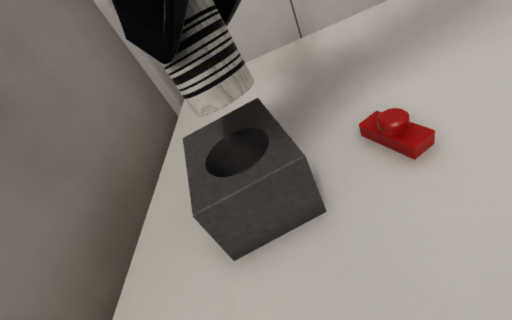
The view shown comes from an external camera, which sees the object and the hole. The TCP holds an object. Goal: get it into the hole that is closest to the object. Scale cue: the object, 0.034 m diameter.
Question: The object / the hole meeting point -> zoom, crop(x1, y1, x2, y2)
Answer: crop(140, 0, 380, 240)
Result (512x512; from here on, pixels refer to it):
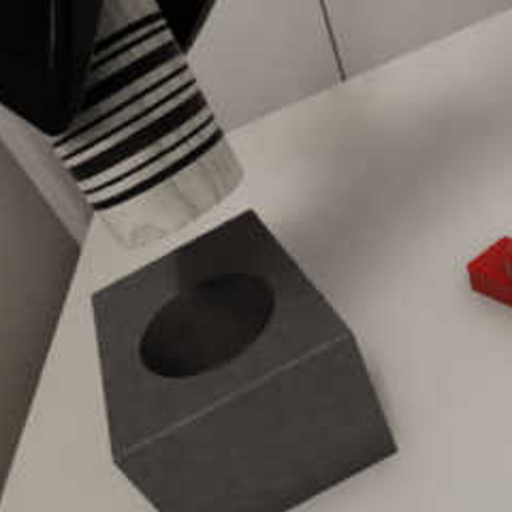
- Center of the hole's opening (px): [205, 321]
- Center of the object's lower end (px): [180, 208]
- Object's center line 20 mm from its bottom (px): [134, 129]
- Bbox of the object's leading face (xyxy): [119, 170, 244, 249]
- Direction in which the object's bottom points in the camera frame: [0.46, 0.77, 0.44]
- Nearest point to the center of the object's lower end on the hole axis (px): [153, 233]
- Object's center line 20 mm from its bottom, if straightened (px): [138, 130]

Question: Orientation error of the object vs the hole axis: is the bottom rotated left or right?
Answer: Right

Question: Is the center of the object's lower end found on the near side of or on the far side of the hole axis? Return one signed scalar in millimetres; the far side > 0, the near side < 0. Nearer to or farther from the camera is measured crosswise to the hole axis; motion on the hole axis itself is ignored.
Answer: 5

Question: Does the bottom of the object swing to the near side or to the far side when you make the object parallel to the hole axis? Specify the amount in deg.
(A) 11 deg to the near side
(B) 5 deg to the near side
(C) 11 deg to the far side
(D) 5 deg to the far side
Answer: C

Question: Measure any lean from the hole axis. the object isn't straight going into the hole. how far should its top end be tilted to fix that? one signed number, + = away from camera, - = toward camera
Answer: -11°
